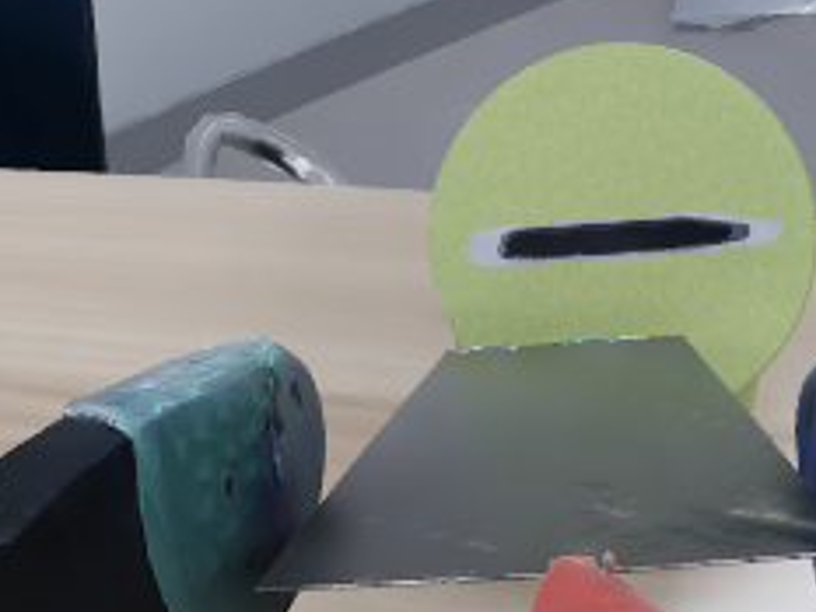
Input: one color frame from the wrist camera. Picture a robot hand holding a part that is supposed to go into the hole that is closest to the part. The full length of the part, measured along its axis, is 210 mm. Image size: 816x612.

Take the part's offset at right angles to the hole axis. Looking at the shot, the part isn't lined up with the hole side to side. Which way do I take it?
Right
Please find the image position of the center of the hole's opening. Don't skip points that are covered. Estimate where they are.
[624, 237]
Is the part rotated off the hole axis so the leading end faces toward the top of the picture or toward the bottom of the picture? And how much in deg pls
1° up
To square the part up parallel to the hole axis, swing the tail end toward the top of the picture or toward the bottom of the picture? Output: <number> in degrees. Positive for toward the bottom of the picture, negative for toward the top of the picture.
-1
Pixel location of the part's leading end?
[564, 343]
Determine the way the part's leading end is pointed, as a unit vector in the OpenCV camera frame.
[-0.09, -0.10, 0.99]
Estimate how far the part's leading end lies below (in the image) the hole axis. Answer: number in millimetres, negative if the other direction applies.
+19.5
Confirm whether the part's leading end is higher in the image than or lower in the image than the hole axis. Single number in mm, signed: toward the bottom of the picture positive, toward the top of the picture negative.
+19.5
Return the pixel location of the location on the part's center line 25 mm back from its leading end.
[566, 359]
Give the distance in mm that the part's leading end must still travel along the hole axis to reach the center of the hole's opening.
Unclear when looking along the axis: about 1 to 28 mm. A side view would help.
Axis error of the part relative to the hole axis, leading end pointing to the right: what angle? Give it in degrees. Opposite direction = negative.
-1
